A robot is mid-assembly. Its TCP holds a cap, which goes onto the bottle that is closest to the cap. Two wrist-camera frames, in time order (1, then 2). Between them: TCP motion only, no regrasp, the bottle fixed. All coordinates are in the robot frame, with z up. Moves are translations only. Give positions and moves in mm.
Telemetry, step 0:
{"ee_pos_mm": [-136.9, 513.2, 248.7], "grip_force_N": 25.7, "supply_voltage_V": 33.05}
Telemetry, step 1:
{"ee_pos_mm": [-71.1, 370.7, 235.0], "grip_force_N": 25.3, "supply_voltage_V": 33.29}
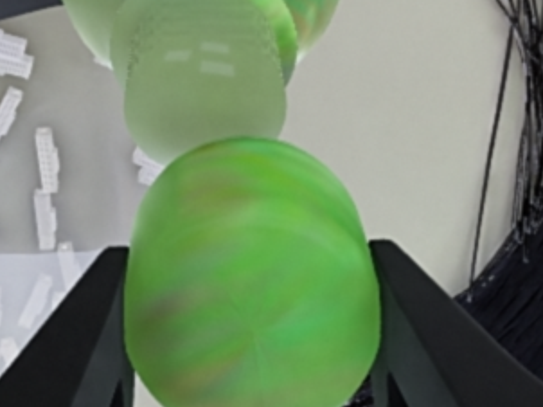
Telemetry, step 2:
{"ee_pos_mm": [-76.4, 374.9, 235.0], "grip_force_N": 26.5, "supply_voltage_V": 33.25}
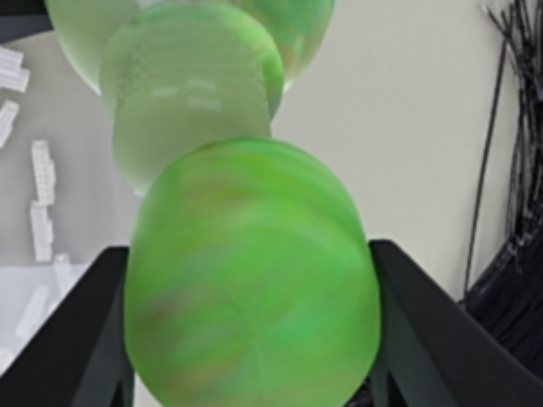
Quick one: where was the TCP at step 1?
[-71.1, 370.7, 235.0]
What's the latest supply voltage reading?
33.25 V
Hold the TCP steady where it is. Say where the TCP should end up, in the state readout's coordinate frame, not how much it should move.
[-76.4, 374.9, 235.0]
